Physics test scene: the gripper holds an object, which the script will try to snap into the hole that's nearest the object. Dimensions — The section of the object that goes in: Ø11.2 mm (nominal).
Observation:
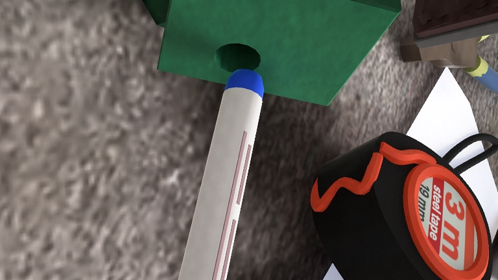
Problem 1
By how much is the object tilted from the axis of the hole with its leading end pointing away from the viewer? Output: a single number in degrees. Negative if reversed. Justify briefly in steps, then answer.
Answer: If it were straight, the object would be seen about 53° from end-on
It's seen about 59° from end-on
Its back end leans 59 - 53 = 6° away from the viewer, so its leading end points toward the viewer
=> -6
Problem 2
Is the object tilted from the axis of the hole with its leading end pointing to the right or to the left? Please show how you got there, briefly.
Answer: Leading end at (248,72)
50 mm back along its center line: (211,239)
If it were straight, that would be at (235,237)
The difference has a component of 24.7 px to the left
At about 4.05 px/mm, that's 24.7 / 4.05 = 6.1 mm
Its back end leans asin(6.1 / 50) = 7° that way, so its leading end points to the right
=> Right
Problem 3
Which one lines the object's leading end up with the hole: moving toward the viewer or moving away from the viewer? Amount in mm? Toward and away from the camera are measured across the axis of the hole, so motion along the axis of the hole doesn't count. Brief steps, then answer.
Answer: Leading end at (248,72), hole at (237,58)
Gap along the axis ≈ 2.9 mm
Pushed straight in, it lands at (249,64)
Its miss has a component of 4.6 px away from the viewer
Scale that way ≈ 2.15 px/mm
Offset = 4.6 / 2.15 = 2.1 mm
=> Toward, 2.1 mm
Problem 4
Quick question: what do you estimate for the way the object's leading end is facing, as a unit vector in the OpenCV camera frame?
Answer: [0.19, -0.90, 0.40]
